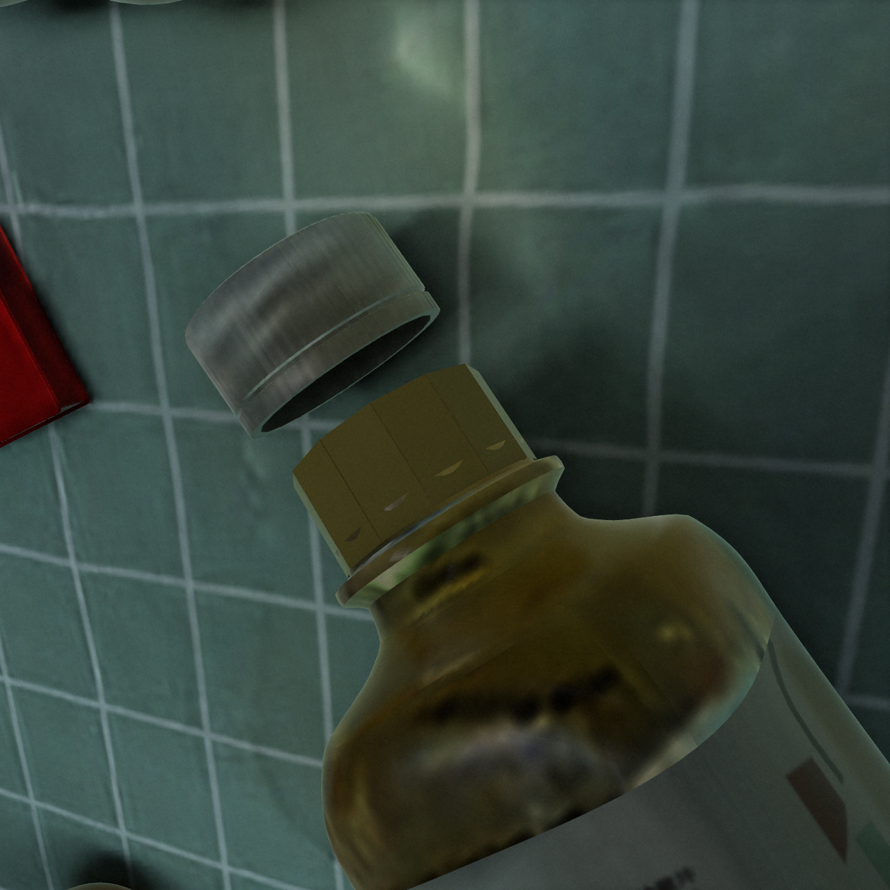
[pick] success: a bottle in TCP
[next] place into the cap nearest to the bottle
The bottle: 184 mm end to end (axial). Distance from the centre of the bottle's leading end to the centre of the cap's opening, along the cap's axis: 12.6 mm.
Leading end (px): (386, 428)
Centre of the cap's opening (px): (347, 374)
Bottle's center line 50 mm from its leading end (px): (555, 698)
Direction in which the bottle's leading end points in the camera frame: [-0.53, -0.83, 0.19]
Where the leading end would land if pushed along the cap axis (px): (343, 365)
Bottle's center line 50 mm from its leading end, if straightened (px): (557, 674)
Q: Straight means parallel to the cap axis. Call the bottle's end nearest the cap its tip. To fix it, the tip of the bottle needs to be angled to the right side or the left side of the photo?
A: It needs to be angled to the left side.
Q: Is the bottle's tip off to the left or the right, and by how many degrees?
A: The right, 2.8°
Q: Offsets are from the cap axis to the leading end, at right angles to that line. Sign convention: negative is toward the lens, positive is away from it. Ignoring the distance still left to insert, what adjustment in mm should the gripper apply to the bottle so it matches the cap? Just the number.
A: 13.9
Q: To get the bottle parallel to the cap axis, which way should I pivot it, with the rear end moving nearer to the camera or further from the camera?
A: Further
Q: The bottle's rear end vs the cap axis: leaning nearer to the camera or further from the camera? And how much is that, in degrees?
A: Nearer, 12.5 degrees
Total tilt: 12.8 degrees
